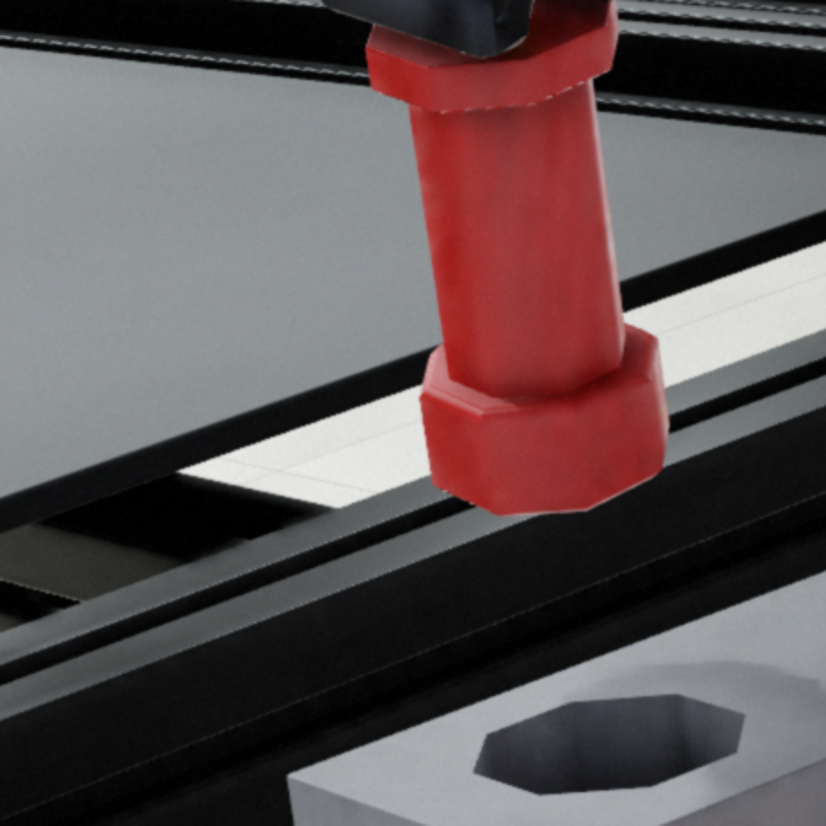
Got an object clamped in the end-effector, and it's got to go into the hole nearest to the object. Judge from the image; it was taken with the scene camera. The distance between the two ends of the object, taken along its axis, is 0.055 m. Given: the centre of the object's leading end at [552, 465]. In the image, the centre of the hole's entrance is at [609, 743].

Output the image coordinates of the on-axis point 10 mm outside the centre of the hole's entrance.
[594, 627]
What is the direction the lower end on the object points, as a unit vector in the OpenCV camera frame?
[0.15, 0.88, 0.46]
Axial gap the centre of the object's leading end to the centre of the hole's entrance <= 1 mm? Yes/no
No
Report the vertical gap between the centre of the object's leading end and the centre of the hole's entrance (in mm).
20.4 mm
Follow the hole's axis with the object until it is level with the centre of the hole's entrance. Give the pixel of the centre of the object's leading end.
[583, 696]
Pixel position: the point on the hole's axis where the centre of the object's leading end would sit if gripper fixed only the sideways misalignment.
[578, 505]
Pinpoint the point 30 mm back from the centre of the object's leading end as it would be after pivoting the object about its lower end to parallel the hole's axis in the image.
[505, 111]
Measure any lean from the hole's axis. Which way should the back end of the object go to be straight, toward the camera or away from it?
Away from the camera, by 11°.
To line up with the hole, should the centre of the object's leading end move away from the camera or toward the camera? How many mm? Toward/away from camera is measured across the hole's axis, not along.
Toward, 12.2 mm
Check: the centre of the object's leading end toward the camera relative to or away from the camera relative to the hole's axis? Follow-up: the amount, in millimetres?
Away, 12.2 mm
